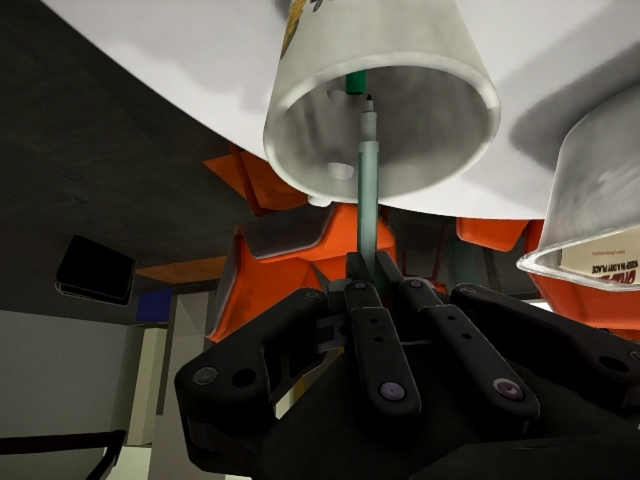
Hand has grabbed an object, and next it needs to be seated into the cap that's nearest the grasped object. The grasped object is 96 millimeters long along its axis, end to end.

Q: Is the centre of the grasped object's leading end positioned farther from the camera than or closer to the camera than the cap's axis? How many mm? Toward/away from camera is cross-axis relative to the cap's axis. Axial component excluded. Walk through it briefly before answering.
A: Leading end at (369, 94), cap at (355, 93)
Gap along the axis ≈ 2.6 mm
Pushed straight in, it lands at (369, 88)
Its miss has a component of 4.6 px closer to the camera
Scale that way ≈ 0.49 px/mm
Offset = 4.6 / 0.49 = 9.4 mm
So: closer, 9.4 mm
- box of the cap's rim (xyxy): [348, 91, 362, 95]
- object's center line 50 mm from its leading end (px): (367, 202)
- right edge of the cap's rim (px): (362, 93)
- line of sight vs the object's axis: 78 degrees
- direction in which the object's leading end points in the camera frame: [-0.01, -0.98, -0.20]
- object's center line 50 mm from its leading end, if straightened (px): (366, 202)
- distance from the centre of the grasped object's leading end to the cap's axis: 11.4 mm
